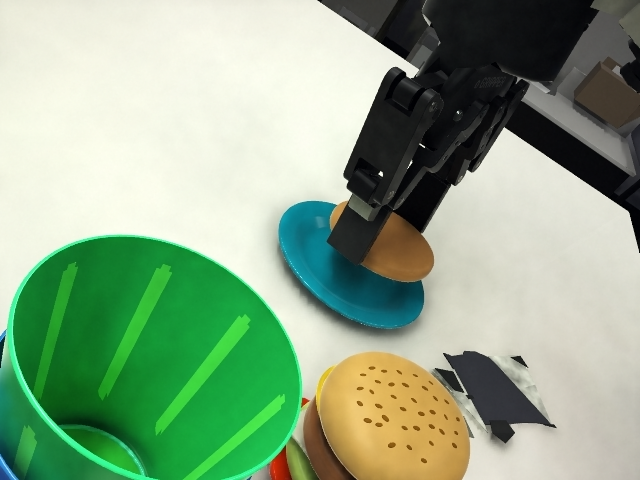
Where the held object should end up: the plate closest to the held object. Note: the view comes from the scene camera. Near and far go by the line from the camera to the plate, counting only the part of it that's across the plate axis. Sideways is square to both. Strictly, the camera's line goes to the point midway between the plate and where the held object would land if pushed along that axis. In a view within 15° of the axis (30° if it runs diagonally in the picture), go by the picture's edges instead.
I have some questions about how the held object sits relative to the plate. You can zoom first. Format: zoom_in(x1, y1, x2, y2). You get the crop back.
zoom_in(200, 130, 490, 420)
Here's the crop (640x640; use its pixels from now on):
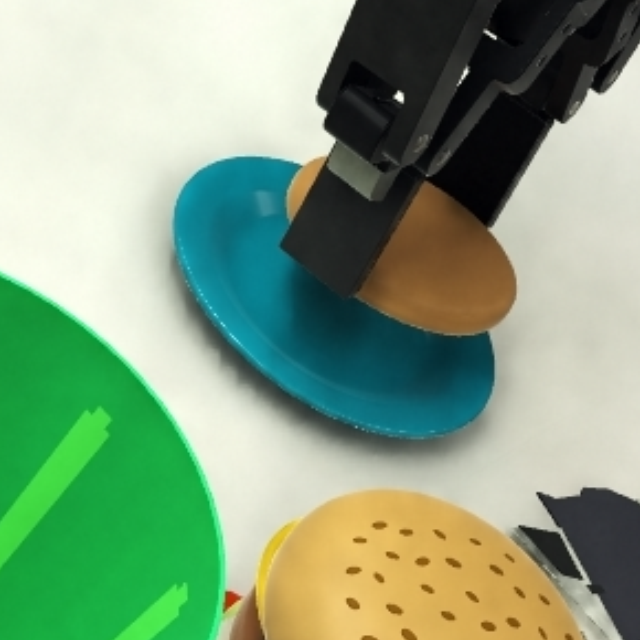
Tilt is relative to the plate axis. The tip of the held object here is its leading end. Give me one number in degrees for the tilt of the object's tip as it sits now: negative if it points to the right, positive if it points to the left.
-5°
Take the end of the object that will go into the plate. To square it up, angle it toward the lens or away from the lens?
Away from the lens
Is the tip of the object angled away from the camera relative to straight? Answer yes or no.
no
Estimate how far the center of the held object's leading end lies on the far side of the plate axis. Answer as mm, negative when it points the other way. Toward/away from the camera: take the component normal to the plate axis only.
-1.7
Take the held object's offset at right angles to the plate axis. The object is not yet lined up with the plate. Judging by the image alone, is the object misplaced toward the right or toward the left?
Toward the right
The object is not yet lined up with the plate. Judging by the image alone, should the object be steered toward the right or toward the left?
Toward the left
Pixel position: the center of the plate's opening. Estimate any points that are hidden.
[340, 286]
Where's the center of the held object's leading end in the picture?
[393, 256]
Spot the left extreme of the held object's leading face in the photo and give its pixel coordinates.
[291, 190]
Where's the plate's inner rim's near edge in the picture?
[278, 363]
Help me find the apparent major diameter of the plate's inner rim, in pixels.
333
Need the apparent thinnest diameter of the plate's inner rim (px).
181
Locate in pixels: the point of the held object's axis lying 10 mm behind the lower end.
[411, 227]
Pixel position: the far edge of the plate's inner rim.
[392, 221]
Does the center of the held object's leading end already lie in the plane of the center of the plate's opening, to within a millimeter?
no
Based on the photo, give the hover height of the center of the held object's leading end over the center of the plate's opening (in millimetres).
18.6
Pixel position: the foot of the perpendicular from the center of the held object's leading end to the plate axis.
[376, 239]
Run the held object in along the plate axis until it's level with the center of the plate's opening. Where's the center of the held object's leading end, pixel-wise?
[356, 303]
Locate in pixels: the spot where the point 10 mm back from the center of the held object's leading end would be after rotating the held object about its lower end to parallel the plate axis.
[413, 230]
